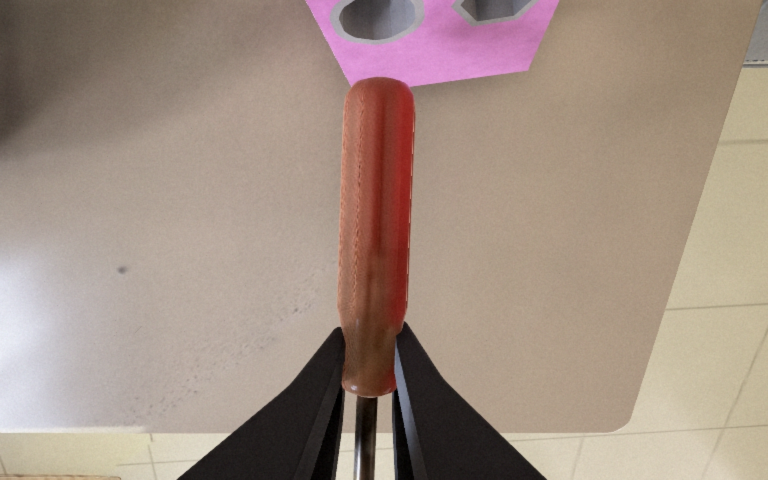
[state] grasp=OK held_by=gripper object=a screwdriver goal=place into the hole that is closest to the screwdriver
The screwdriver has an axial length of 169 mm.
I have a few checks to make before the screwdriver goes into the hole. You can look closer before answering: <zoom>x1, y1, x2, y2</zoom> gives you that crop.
<zoom>170, 0, 620, 450</zoom>
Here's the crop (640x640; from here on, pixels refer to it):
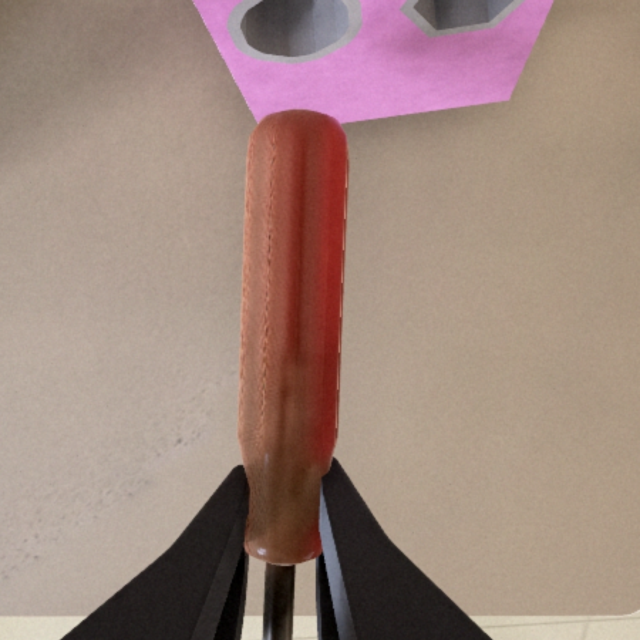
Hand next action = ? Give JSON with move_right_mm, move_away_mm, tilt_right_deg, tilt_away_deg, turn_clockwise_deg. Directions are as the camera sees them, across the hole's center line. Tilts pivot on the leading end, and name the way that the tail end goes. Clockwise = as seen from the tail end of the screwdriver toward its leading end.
{"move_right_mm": 0.3, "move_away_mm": 0.2, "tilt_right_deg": 7, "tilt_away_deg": -5, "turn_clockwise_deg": 0}
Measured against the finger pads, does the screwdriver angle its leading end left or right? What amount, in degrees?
0 deg
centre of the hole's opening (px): (295,26)
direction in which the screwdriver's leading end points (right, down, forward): [0.04, -1.00, -0.04]
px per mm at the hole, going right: 5.7
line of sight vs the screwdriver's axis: 71 deg
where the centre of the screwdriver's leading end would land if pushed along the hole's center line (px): (293,25)
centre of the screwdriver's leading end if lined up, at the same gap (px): (302,114)
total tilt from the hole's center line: 9 deg
